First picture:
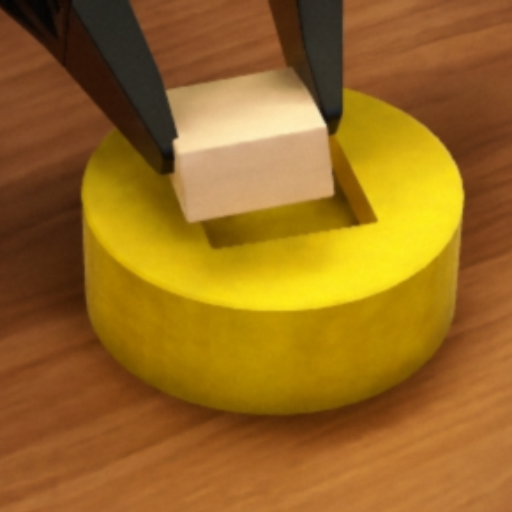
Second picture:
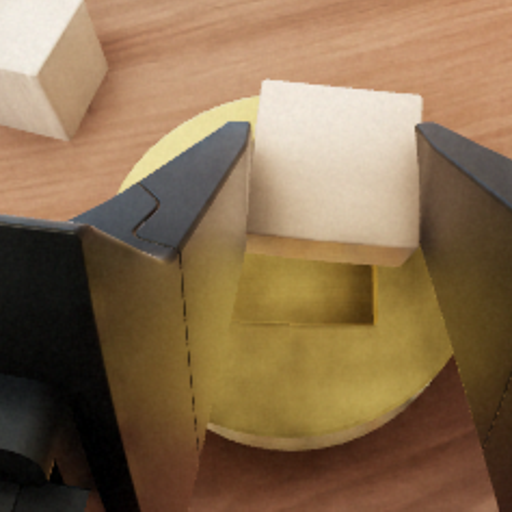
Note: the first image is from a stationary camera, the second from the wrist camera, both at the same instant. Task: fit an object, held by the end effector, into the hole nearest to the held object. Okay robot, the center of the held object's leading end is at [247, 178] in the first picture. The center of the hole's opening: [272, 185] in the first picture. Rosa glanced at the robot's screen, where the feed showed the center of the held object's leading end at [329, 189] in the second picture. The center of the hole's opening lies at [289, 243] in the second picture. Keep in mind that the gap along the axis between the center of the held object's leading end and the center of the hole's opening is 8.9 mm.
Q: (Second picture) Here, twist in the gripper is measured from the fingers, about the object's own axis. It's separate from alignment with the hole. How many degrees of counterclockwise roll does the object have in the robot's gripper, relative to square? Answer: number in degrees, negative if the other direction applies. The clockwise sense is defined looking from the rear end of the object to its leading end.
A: -6
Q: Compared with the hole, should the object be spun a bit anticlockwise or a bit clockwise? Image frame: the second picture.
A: anticlockwise
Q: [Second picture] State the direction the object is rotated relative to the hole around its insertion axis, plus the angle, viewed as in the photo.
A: clockwise, 4°
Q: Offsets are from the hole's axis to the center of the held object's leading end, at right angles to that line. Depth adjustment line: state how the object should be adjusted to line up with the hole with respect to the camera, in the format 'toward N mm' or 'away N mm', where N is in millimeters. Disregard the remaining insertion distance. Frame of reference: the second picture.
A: toward 7.2 mm
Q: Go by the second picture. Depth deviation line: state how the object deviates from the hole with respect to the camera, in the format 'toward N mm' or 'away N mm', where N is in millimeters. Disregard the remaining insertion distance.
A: away 7.2 mm
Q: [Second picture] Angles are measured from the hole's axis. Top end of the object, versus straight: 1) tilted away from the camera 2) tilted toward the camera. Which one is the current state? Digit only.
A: 2
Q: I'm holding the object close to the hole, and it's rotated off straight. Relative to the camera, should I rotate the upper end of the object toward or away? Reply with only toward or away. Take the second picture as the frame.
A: away
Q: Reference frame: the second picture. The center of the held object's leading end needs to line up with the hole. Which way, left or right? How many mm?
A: left, 7.8 mm
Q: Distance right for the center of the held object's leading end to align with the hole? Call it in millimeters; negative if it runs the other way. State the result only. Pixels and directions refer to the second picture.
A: -7.8
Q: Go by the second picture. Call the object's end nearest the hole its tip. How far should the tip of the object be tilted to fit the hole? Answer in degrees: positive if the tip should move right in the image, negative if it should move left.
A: +3°
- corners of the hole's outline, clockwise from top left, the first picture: [169, 150], [330, 125], [379, 222], [211, 249]
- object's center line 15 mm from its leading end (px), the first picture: [238, 109]
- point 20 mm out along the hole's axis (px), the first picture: [274, 104]
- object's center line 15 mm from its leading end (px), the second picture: [336, 161]
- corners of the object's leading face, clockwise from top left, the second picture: [262, 114], [406, 129], [400, 268], [242, 252]
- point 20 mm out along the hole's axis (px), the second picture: [285, 195]
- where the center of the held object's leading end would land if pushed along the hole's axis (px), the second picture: [328, 210]
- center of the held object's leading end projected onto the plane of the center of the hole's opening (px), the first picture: [246, 214]
